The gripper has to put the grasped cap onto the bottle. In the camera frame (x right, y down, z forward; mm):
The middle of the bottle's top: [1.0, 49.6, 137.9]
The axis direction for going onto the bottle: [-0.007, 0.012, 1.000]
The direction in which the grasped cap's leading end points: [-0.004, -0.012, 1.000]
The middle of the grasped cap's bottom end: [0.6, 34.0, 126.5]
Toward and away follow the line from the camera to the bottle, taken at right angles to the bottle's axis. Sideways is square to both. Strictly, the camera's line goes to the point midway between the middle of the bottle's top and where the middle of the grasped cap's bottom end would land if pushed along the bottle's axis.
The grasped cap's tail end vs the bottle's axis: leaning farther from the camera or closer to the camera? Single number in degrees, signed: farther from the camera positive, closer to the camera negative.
1
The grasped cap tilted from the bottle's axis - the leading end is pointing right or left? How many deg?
0°
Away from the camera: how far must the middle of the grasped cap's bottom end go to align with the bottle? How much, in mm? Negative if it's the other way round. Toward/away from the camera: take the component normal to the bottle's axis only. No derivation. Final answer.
15.4
